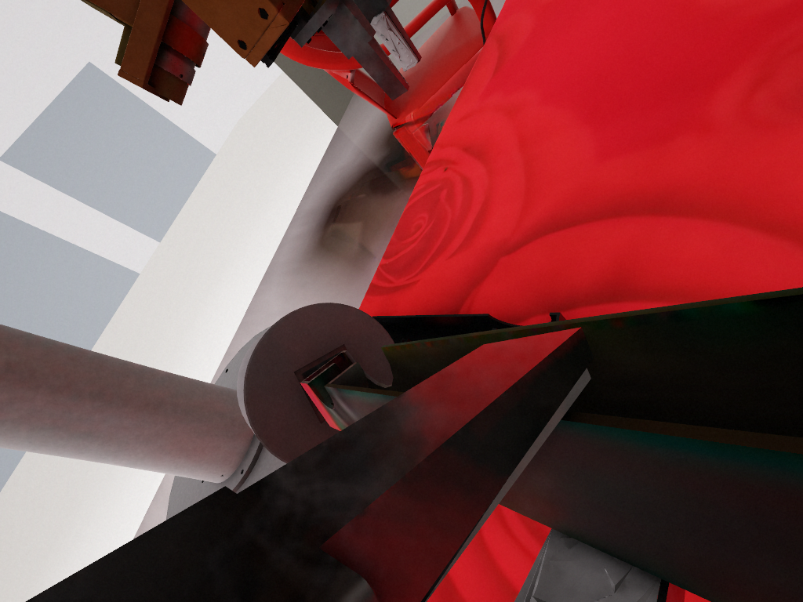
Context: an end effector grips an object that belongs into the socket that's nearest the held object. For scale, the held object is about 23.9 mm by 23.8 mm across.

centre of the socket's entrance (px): (332, 382)
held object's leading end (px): (336, 387)
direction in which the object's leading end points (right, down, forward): [-0.49, 0.17, 0.86]
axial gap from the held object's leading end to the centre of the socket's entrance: 29 mm
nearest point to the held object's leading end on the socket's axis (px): (351, 383)
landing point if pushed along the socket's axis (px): (319, 385)

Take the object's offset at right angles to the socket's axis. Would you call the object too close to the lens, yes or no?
Yes

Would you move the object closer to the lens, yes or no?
No

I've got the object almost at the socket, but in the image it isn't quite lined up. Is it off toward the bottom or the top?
bottom

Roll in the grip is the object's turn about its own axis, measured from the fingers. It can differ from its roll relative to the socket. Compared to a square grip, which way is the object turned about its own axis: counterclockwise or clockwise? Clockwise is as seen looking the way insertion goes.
counterclockwise

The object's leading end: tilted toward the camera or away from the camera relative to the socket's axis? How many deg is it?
toward, 1 degree

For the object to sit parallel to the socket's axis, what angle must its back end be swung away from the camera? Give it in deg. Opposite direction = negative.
-1

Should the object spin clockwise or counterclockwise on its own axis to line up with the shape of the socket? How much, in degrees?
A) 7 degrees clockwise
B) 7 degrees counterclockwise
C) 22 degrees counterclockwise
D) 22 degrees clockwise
A

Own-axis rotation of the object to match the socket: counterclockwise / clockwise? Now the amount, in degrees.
clockwise, 7 degrees
